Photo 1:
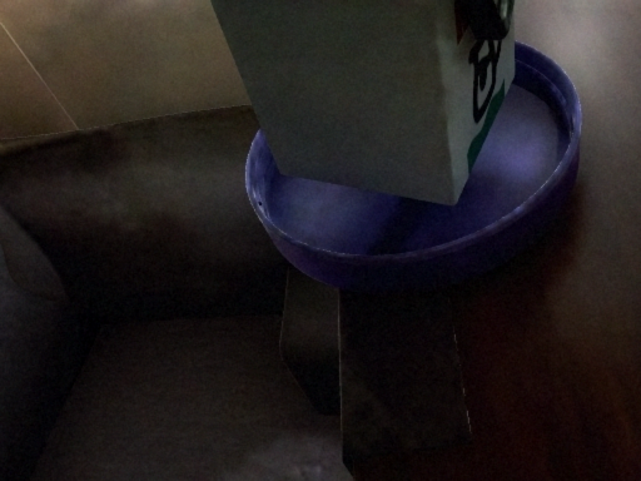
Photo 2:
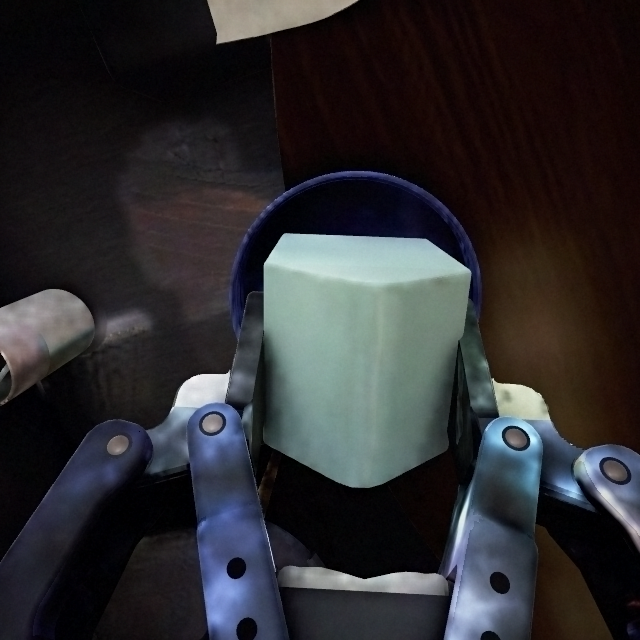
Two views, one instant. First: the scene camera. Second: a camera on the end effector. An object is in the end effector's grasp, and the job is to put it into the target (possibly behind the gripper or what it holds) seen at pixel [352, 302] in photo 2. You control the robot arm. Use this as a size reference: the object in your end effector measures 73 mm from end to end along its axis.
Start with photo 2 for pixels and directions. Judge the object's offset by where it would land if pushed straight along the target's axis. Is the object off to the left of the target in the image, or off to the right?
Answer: It's off to the left.
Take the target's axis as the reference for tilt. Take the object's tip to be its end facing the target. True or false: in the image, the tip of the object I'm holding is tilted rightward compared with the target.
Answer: False
